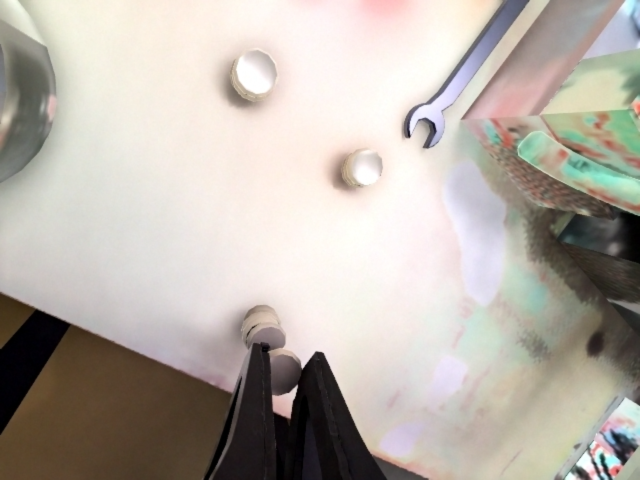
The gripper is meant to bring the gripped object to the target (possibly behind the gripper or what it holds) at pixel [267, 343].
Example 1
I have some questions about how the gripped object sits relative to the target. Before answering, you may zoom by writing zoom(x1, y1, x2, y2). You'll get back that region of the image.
zoom(210, 300, 330, 420)
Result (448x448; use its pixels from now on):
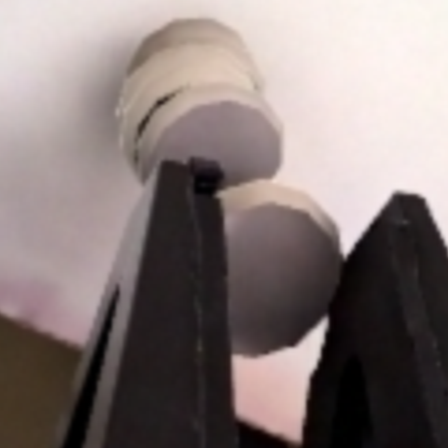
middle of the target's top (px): (215, 161)
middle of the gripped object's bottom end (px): (255, 260)
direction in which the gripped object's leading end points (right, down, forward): [-0.29, -0.05, 0.96]
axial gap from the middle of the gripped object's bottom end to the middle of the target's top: 18.4 mm
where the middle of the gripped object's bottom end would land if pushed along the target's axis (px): (217, 160)
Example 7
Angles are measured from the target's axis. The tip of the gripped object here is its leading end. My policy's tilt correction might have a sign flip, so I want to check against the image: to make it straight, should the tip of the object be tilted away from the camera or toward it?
The tip should be tilted toward the camera.
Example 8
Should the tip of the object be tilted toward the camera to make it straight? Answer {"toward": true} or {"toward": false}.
{"toward": true}
